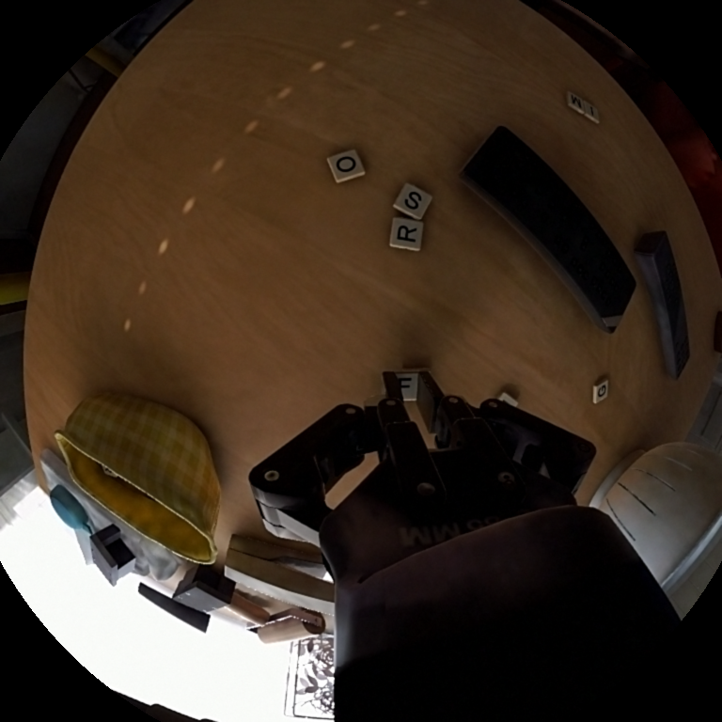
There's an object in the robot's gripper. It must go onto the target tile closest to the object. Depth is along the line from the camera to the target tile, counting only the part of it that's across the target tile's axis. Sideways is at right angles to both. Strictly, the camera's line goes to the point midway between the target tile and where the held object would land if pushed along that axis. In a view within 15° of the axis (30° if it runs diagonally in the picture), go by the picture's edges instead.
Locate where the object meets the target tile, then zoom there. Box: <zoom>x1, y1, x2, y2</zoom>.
<zoom>330, 320, 430, 420</zoom>
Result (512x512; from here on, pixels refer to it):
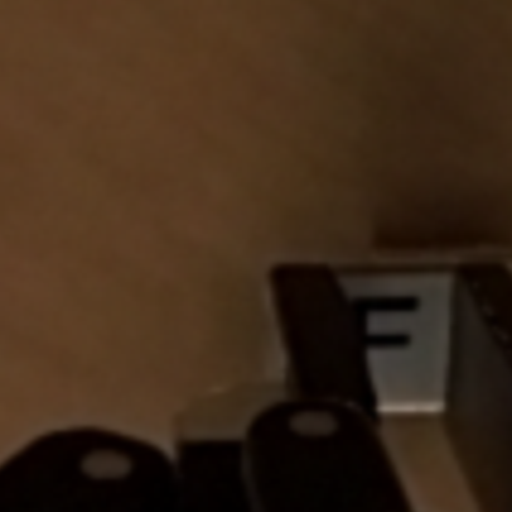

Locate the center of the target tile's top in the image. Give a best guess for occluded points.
[444, 325]

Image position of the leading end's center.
[378, 329]

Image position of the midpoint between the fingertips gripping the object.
[382, 337]

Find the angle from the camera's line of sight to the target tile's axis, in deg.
24.3

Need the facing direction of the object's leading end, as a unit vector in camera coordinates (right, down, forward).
[-0.04, -0.28, 0.96]

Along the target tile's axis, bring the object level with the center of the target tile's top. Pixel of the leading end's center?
[368, 310]

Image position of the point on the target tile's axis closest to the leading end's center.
[456, 345]

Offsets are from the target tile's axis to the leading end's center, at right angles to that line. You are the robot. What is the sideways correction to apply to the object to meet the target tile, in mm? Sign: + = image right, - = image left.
+7 mm

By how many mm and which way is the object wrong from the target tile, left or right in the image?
7 mm left

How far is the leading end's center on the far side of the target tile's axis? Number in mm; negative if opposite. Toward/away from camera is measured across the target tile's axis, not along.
-7

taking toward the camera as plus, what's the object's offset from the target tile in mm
+7 mm
